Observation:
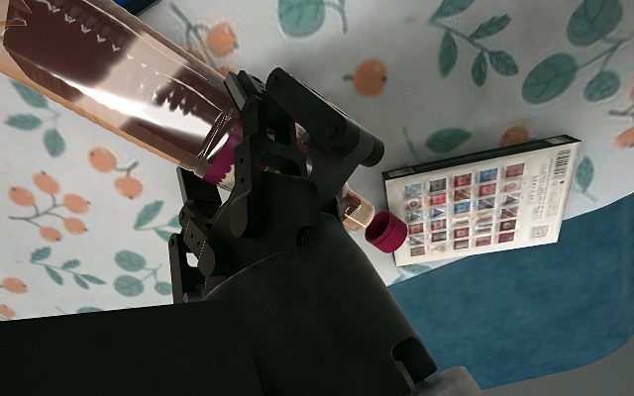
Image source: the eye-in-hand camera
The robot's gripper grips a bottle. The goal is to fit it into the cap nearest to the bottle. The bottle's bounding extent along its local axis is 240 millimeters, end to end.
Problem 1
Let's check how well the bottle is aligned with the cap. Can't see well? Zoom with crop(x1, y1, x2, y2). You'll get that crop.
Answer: crop(310, 160, 410, 260)
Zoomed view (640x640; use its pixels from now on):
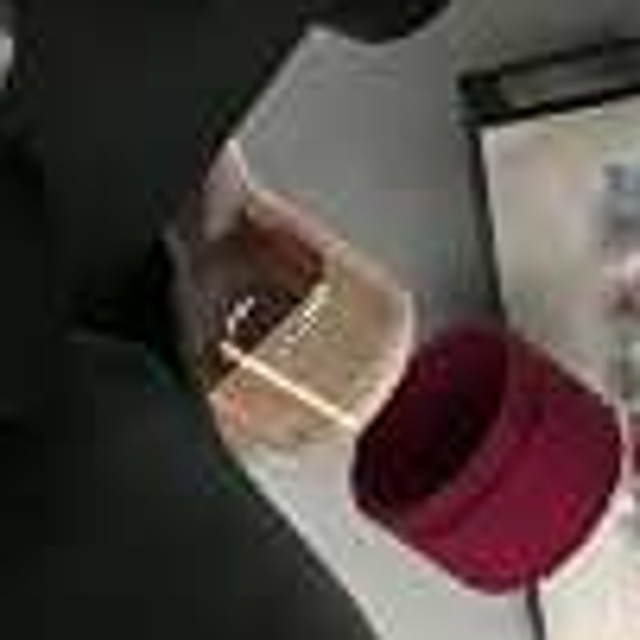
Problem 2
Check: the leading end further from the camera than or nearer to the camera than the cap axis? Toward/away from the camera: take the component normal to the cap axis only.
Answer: further
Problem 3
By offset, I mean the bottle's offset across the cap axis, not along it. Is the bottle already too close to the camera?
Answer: No
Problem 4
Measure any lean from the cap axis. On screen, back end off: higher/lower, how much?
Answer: Lower, 4°
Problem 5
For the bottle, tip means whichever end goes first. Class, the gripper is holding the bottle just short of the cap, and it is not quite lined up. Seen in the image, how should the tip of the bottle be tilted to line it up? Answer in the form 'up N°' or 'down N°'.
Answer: down 4°
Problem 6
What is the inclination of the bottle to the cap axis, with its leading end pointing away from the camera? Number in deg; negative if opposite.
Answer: 8
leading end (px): [343, 362]
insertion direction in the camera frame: [0.80, 0.54, 0.28]
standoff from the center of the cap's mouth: 10.7 mm
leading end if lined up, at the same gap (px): [370, 376]
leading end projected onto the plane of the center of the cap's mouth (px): [403, 403]
